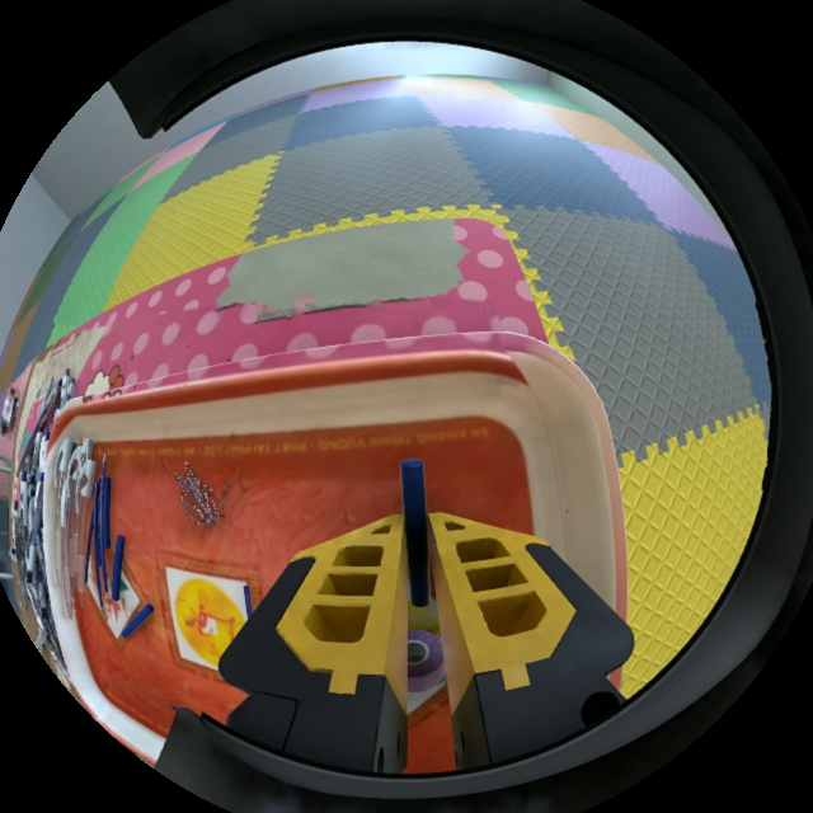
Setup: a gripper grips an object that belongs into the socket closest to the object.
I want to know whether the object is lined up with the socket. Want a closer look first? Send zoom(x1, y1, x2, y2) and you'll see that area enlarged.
zoom(310, 520, 510, 720)
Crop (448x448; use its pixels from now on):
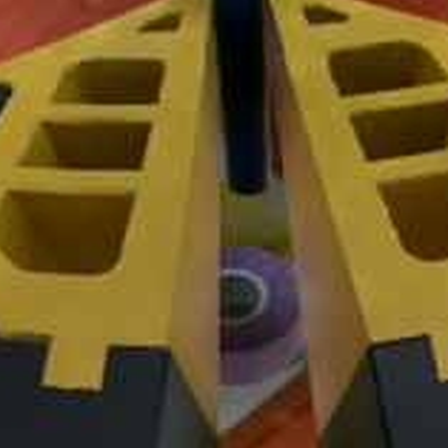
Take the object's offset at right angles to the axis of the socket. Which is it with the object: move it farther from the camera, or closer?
Move it closer to the camera, 9.2 mm.
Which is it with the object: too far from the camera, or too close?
Too far from the camera, 9.2 mm.
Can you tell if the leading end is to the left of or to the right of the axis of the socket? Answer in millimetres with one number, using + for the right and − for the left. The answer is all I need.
+5.2
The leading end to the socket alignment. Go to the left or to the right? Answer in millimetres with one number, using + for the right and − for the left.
-5.2
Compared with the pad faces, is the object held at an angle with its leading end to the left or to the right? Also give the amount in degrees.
0.0°
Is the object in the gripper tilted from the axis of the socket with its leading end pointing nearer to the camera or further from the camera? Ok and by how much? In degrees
2.7° nearer
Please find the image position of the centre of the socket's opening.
x=231, y=296
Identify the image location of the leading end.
x=248, y=183
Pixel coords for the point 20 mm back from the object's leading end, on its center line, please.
x=242, y=91
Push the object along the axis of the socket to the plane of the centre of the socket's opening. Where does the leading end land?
x=256, y=252
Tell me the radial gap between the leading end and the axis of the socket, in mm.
10.6
